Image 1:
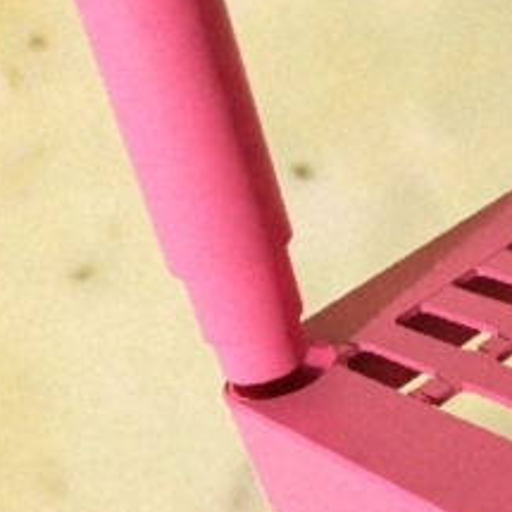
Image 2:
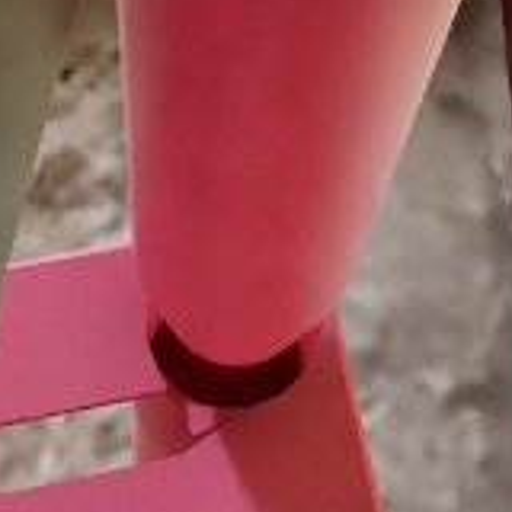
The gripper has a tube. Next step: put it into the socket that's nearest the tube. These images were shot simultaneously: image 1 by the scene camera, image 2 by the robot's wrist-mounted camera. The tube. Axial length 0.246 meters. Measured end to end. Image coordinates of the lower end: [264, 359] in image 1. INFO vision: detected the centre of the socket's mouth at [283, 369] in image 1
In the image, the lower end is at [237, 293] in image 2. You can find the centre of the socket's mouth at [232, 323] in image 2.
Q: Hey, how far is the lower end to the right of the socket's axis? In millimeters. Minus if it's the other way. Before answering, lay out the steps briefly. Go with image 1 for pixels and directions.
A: Lower end at [264, 359], socket at [283, 369]
Gap along the axis ≈ 3.7 mm
Pushed straight in, it lands at [270, 374]
Its miss has a component of 14.0 px to the left
Scale that way ≈ 5.07 px/mm
Offset = 14.0 / 5.07 = 2.8 mm
=> -2.8
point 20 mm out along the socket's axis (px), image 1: [250, 282]
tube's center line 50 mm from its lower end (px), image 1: [189, 123]
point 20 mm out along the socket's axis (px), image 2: [241, 274]
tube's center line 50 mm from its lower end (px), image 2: [257, 167]
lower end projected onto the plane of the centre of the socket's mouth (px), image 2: [235, 302]

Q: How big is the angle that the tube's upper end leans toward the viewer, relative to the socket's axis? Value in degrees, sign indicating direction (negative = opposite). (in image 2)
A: 3

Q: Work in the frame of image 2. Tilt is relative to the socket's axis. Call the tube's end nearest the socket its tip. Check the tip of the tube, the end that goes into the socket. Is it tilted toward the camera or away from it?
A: Away from it

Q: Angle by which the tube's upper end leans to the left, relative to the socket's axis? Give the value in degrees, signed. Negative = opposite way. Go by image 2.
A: 0
